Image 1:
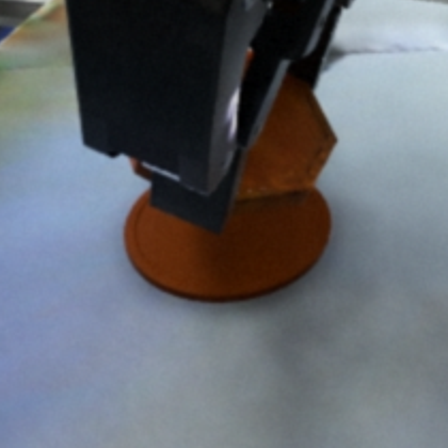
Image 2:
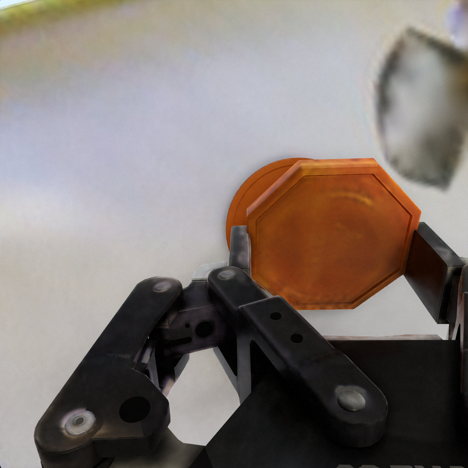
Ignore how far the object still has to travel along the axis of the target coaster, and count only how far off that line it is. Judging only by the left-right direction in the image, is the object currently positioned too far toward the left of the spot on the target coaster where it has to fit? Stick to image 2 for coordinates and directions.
No
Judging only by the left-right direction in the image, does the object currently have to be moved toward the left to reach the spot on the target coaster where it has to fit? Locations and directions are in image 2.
Yes
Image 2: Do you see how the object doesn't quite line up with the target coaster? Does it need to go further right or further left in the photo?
It needs to go further left.
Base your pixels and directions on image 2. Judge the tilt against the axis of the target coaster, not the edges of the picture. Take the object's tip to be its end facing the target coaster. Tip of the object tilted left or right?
Right
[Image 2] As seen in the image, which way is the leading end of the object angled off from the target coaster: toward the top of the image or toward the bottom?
top
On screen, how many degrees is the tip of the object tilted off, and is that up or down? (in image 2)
19°, up
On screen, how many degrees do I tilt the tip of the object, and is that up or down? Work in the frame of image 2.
19°, down
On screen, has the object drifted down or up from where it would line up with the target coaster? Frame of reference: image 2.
Up
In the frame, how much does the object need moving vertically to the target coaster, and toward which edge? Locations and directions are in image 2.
4 mm, toward the bottom edge
